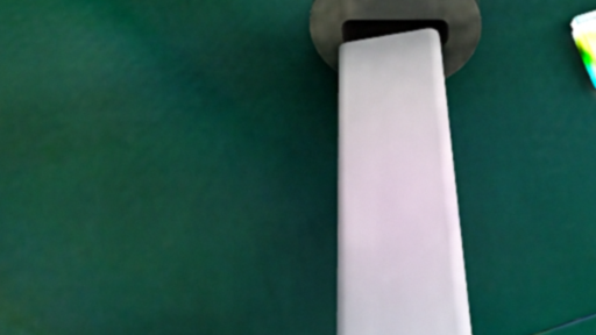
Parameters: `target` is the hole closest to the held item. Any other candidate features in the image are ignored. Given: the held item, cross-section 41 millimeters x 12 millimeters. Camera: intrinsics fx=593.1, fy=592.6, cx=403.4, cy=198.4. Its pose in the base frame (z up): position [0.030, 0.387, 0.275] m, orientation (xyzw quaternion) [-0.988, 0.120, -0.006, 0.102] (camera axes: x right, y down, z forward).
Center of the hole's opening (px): [395, 33]
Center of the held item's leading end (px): [389, 46]
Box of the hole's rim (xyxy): [341, 19, 449, 47]
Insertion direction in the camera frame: [0.01, -0.86, 0.51]
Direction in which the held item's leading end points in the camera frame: [-0.05, -0.87, 0.49]
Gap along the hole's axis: 8 mm
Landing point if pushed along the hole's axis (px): [389, 32]
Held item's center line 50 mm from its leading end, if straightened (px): [386, 146]

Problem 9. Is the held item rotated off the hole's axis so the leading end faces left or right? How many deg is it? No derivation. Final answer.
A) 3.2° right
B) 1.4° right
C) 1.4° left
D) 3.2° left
D

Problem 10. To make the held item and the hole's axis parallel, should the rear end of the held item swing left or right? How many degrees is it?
Left, 3.2°

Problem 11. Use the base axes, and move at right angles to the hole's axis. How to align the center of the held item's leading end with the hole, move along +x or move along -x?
+x

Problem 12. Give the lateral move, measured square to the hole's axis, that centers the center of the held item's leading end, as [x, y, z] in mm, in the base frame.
[2.3, -0.7, -0.4]

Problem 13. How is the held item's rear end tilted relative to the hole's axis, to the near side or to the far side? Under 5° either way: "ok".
ok

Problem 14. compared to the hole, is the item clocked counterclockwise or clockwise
counterclockwise

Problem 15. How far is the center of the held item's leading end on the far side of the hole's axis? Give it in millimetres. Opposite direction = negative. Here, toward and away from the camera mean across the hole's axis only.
0

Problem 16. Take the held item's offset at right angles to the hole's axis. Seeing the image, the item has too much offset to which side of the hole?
The left

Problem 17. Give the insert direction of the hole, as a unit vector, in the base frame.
[0.23, 0.92, -0.33]
